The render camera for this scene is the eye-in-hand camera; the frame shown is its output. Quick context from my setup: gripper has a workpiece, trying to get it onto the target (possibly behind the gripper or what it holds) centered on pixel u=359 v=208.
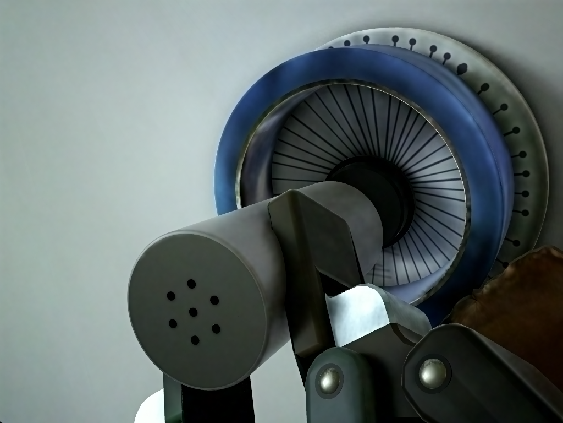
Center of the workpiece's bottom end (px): [331, 233]
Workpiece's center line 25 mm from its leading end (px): [300, 251]
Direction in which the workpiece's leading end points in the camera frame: [0.41, -0.16, 0.90]
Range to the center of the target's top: 21.3 cm
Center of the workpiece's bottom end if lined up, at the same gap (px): [332, 231]
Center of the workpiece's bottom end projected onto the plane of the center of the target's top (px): [359, 210]
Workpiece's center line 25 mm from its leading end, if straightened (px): [297, 261]
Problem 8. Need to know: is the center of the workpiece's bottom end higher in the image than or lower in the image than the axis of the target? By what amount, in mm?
0.5 mm lower
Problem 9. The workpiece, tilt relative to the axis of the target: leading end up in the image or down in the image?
Down
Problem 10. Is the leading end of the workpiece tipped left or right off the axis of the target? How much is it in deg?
1.7° left
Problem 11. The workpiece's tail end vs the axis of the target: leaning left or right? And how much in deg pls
1.7° right
